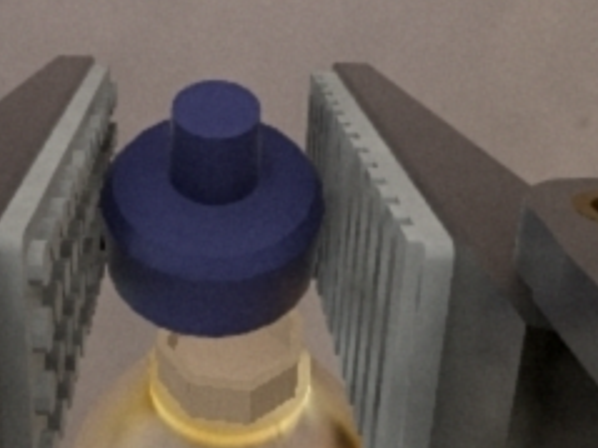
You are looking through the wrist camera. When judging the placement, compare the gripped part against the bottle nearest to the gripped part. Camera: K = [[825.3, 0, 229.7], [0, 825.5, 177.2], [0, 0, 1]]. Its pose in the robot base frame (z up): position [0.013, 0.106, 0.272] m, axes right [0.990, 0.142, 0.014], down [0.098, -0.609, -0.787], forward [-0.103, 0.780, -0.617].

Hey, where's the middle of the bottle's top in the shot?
x=231, y=330

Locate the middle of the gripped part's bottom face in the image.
x=211, y=249

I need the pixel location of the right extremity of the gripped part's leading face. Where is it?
x=316, y=251

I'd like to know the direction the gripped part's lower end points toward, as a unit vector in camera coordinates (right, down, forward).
[-0.04, 0.70, 0.71]

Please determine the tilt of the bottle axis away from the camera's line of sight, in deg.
41°

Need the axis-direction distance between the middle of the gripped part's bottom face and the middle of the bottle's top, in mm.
14.9 mm

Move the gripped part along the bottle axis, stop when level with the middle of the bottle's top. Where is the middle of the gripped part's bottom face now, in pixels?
x=211, y=333

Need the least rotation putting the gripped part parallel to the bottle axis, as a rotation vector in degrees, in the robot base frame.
[-7, -2, 0]

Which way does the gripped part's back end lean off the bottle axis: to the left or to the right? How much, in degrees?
Right, 1°

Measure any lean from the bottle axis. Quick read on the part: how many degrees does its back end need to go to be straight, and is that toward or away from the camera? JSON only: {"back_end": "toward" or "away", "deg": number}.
{"back_end": "away", "deg": 7}

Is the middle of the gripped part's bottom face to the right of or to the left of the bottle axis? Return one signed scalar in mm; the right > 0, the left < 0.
-2.6

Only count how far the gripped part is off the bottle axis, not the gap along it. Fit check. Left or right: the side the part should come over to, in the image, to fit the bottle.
Right

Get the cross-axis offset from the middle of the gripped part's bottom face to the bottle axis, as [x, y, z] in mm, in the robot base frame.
[2.5, 0.9, 0.0]

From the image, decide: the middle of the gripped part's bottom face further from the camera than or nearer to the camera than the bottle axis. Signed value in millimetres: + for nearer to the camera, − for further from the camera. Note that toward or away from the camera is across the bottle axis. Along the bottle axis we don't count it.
0.5

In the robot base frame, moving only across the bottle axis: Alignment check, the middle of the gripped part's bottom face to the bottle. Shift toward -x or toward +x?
+x
